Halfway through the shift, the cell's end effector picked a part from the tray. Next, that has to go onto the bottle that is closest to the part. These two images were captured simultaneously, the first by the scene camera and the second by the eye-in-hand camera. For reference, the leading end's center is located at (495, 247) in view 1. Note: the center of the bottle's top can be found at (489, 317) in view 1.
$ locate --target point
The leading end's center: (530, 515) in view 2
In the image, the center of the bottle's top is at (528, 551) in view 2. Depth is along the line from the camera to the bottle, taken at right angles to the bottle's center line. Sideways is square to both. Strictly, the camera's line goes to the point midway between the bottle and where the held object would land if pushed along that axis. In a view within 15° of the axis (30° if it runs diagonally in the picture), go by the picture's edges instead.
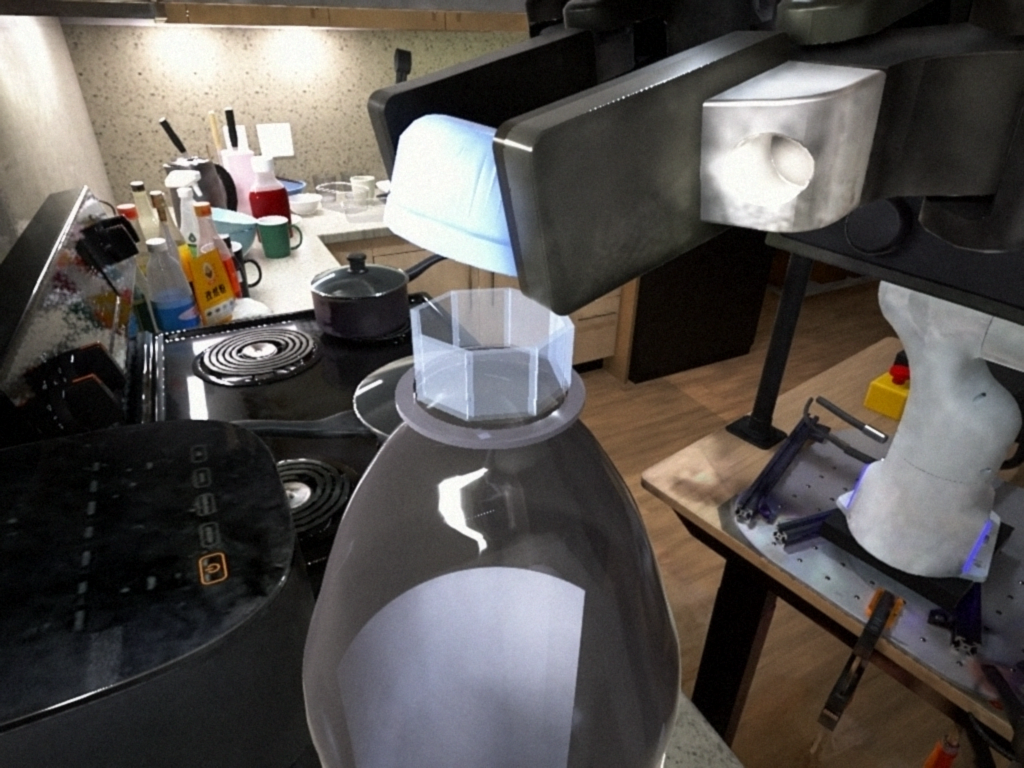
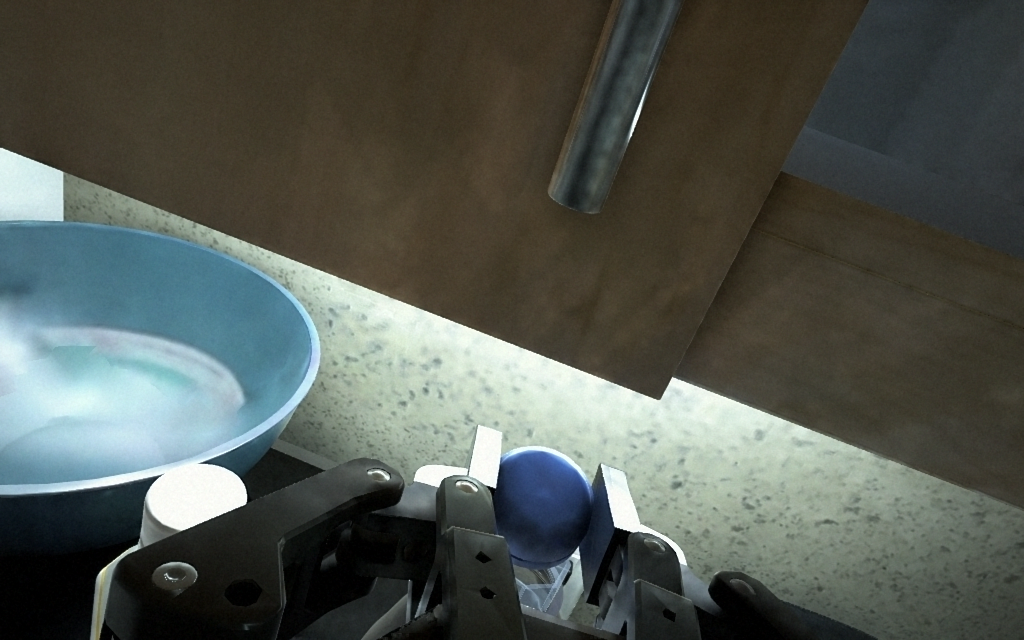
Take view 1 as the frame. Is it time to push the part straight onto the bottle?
No. Tilt the part's back end 14.5 deg left and 5.7 deg closer to the camera, pivoting on its leading end. Move the part 0.9 mm left and 3.5 mm farther from the camera. Then slide it straight on.
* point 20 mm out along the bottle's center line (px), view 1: (488, 188)
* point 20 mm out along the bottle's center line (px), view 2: (550, 503)
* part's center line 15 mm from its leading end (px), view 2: (544, 488)
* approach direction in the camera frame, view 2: [-0.31, 0.84, 0.45]
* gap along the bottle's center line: 12.5 mm
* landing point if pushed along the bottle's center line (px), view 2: (517, 545)
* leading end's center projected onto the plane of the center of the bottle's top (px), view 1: (495, 326)
